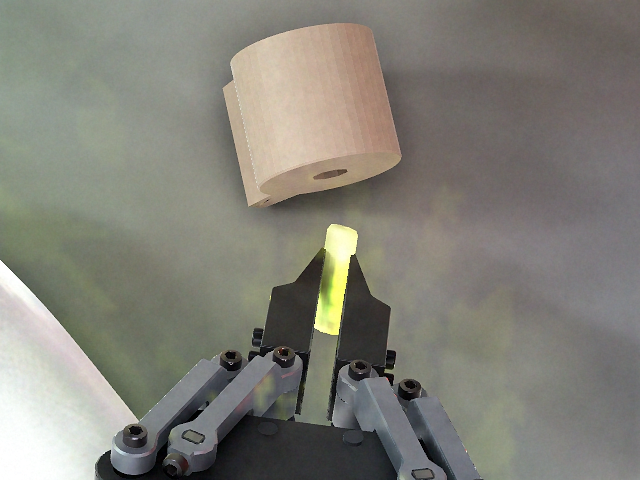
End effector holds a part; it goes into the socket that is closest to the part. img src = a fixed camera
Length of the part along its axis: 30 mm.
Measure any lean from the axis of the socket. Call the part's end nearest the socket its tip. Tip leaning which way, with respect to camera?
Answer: Toward the camera.
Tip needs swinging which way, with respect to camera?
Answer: Away from the camera.
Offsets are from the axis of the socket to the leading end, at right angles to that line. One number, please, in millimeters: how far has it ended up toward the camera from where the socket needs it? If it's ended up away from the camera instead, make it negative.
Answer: +6.3 mm
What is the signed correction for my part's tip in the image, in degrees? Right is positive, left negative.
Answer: -21°
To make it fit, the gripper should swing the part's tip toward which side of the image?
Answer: Left
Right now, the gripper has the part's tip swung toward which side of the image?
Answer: Right
